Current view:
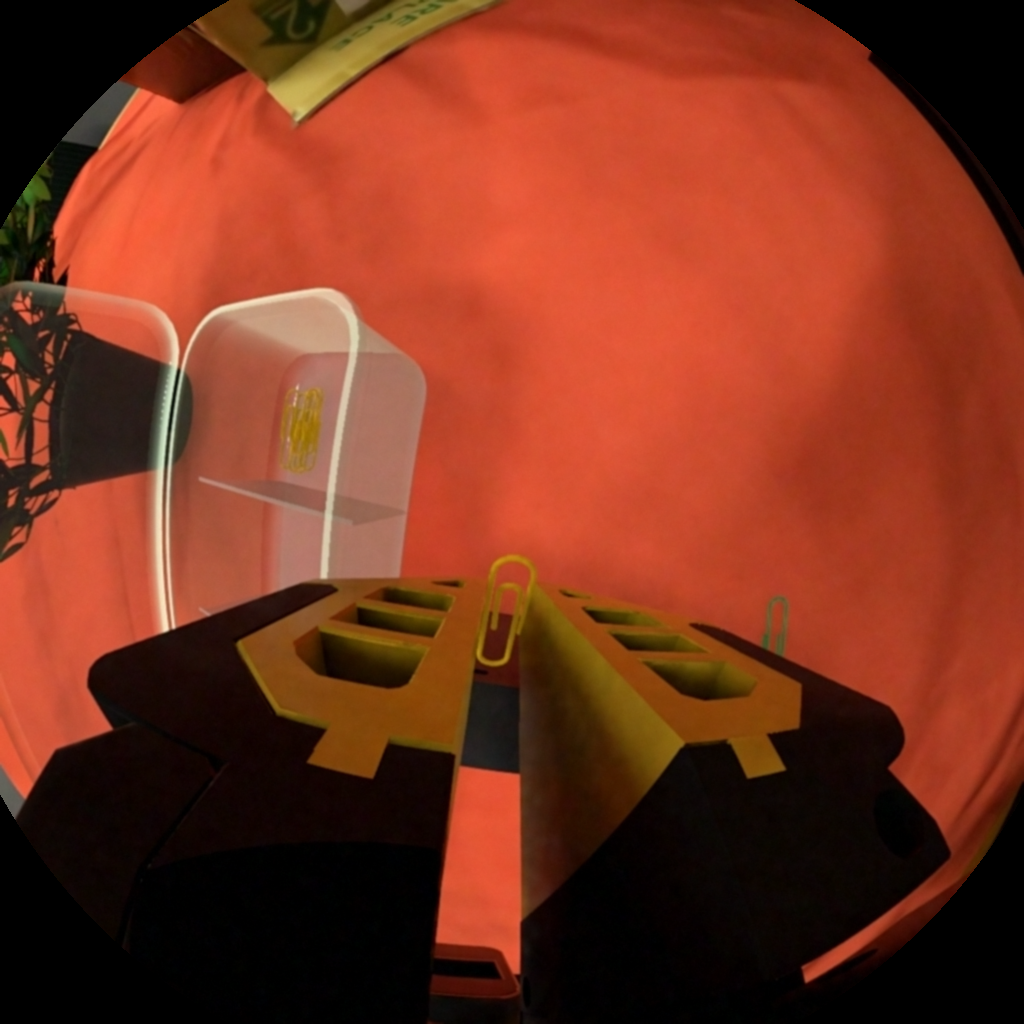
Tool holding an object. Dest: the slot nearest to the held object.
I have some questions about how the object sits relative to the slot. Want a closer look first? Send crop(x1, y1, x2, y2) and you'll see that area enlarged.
crop(430, 550, 590, 710)
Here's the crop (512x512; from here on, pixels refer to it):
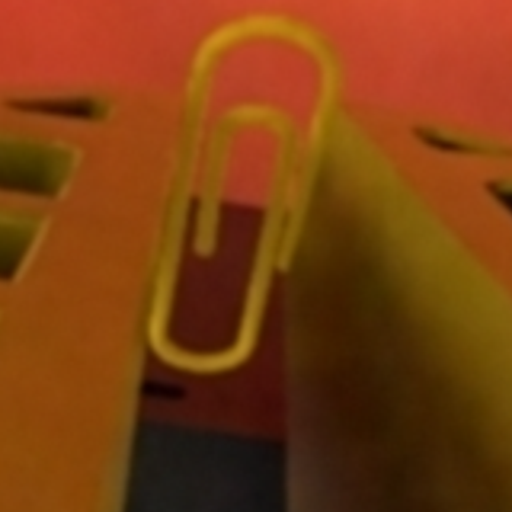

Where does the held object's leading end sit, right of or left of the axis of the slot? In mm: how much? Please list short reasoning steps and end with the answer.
Leading end at (196, 367), slot at (130, 384)
Gap along the axis ≈ 2.6 mm
Pushed straight in, it lands at (191, 396)
Its miss has a component of 62.2 px right
Scale that way ≈ 13.15 px/mm
Offset = 62.2 / 13.15 = 4.7 mm
Final answer: 4.7 mm right

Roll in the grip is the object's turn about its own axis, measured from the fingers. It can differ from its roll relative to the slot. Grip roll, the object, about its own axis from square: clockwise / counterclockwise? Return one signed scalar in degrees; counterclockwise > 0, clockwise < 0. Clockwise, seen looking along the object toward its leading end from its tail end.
-1

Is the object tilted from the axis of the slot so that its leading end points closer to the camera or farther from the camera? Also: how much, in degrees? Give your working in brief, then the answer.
If it were straight, the object would be seen about 61° from end-on
It's seen about 35° from end-on
Its tail end leans 61 - 35 = 26° closer to the camera, so its leading end points farther from the camera
Final answer: 26 deg farther
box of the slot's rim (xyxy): [73, 370, 187, 399]
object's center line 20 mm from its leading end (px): (229, 192)
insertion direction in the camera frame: [-0.16, 0.98, 0.12]
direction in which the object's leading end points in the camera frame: [-0.14, 0.83, 0.54]
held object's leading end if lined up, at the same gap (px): (134, 355)
